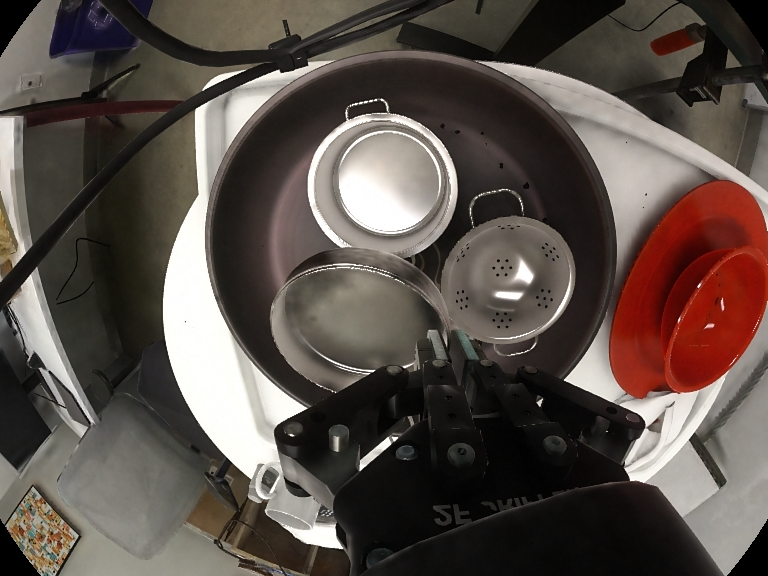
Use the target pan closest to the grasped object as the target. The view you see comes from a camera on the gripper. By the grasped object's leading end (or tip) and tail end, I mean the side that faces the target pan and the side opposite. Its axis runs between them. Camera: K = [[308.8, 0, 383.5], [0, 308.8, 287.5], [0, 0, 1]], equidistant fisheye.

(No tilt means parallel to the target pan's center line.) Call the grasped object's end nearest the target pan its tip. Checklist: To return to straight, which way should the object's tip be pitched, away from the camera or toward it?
The tip should be pitched 7° away from the camera.

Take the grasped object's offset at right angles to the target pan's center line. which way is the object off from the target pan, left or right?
left

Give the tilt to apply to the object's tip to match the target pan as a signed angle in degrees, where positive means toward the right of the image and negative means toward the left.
+5°

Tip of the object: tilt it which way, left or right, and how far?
5° to the right

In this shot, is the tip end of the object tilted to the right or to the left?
It's tilted to the left.
